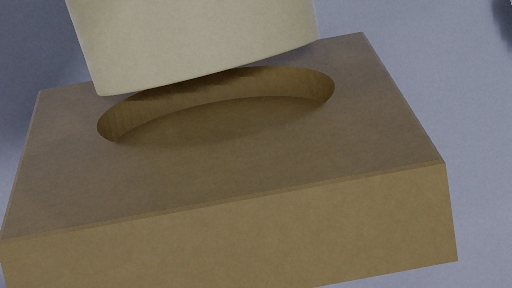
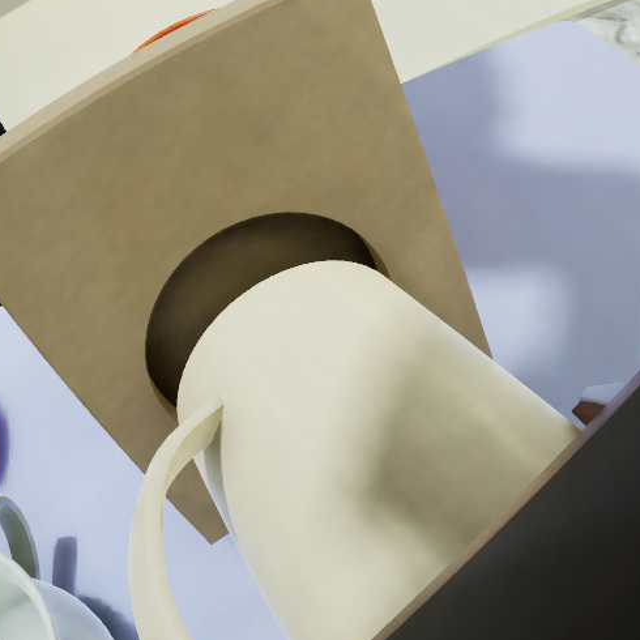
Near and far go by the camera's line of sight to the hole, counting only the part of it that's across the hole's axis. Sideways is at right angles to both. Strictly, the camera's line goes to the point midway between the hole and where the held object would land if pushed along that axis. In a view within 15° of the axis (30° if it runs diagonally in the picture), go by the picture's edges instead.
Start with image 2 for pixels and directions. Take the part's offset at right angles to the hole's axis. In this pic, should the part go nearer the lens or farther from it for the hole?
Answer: Nearer

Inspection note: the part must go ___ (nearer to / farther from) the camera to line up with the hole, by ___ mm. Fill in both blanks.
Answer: Nearer to, 6 mm

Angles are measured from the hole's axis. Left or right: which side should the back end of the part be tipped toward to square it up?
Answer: Left

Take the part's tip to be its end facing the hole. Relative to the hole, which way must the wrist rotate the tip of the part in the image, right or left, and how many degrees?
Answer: Right, 4 degrees

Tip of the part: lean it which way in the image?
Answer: Right

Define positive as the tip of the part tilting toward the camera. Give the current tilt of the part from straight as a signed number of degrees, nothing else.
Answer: 12

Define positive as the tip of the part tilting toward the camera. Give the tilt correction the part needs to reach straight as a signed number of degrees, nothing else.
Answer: -12

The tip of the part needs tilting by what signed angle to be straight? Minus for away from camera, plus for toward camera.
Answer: -12°
